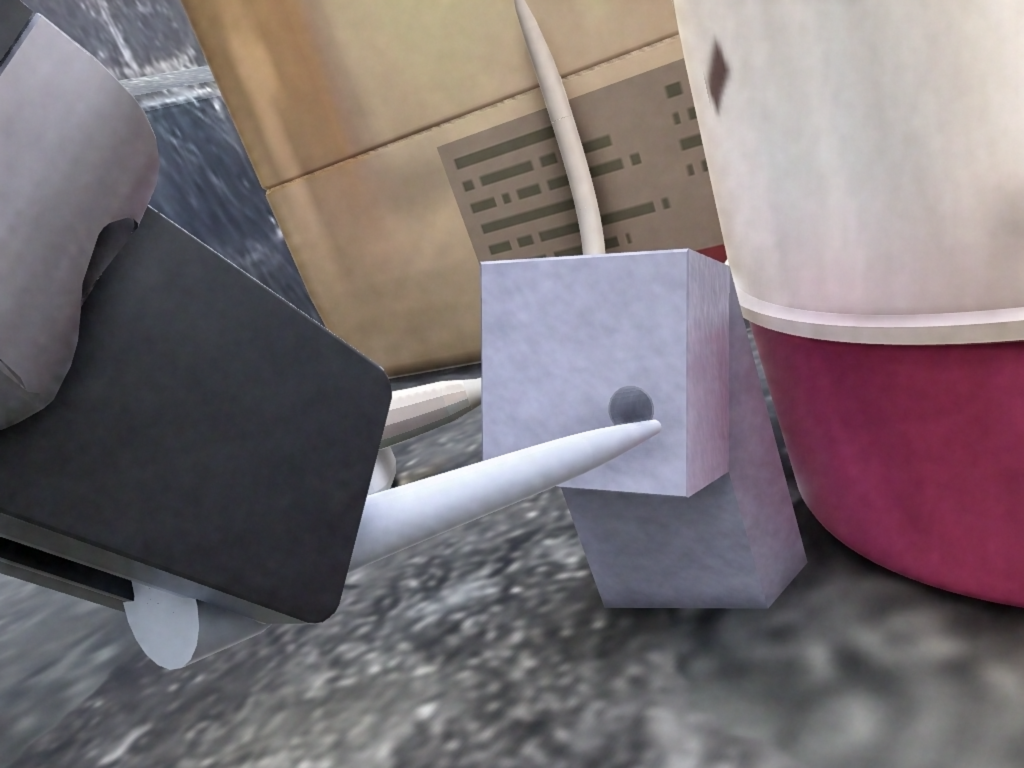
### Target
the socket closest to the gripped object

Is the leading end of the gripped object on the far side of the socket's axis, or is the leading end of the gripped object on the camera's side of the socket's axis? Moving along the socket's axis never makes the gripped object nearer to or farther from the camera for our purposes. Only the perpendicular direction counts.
camera's side
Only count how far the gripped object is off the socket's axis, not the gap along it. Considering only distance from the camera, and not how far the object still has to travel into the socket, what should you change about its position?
Move it farther from the camera
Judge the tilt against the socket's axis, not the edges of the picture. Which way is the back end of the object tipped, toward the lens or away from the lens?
Away from the lens
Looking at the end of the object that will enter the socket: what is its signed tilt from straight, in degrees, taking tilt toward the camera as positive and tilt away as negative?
8°
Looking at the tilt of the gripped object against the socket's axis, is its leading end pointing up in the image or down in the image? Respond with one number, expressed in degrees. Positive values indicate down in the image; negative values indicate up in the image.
-2
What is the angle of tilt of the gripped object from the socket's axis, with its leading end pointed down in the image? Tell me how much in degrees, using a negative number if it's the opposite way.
-2
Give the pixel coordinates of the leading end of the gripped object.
(654, 426)
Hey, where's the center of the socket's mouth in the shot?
(630, 409)
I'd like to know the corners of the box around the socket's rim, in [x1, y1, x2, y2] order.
[610, 387, 652, 431]
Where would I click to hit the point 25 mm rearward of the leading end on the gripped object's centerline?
(578, 453)
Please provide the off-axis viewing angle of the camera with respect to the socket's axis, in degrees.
19
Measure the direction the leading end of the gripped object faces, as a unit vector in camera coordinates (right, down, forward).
[0.57, -0.11, 0.82]
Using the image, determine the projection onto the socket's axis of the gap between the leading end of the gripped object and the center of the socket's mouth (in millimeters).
10
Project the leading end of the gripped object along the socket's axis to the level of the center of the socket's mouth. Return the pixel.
(671, 421)
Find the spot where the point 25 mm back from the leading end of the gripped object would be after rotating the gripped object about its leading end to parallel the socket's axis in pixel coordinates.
(600, 443)
